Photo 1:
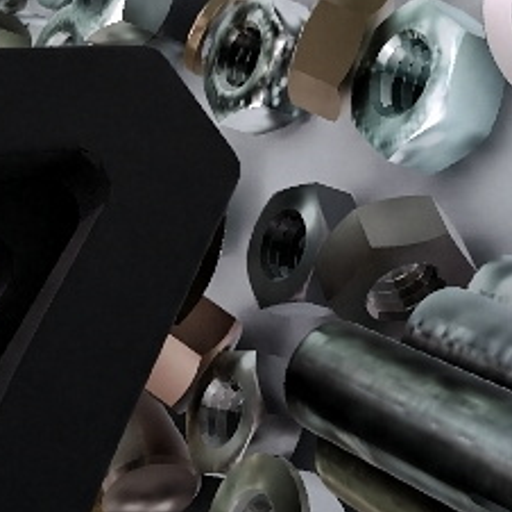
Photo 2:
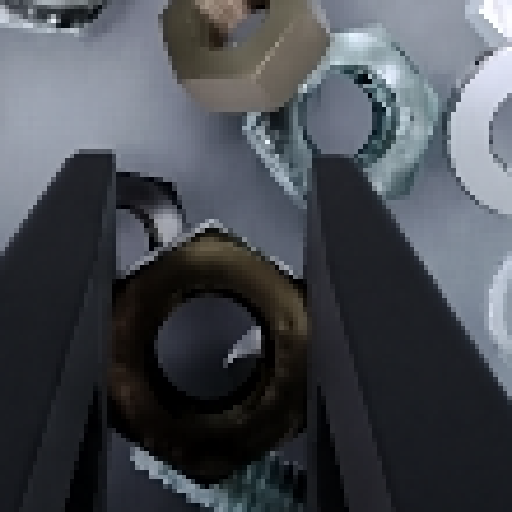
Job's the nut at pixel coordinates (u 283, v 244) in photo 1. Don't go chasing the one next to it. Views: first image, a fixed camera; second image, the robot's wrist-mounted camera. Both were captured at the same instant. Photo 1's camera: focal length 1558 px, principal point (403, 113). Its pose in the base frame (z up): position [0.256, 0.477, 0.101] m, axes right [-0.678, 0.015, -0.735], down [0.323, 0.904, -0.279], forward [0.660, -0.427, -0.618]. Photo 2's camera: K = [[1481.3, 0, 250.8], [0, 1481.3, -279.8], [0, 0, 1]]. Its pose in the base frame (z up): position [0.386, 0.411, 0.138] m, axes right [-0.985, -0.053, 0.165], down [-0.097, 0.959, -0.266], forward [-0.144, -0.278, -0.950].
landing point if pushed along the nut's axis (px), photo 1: (318, 275)
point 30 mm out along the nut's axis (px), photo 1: (25, 169)
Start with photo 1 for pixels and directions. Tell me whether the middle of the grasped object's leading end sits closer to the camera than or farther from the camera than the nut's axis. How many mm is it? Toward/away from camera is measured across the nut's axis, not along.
7.3 mm closer
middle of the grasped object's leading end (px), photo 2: (208, 340)
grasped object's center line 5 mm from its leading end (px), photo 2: (209, 350)
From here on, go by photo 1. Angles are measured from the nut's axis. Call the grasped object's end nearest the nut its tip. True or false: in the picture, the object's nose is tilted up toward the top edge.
True
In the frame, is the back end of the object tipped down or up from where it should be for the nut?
down
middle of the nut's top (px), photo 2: (117, 250)
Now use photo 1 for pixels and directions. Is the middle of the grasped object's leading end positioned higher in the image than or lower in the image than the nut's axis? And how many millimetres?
2.0 mm lower
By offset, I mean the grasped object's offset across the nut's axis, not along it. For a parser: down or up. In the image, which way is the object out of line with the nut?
down
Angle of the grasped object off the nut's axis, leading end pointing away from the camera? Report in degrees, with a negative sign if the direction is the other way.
-6
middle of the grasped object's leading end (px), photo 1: (187, 238)
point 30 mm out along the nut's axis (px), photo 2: (153, 284)
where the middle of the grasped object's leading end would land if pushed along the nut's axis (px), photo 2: (181, 315)
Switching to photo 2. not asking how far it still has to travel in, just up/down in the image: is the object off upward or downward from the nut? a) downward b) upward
a
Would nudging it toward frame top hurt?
No
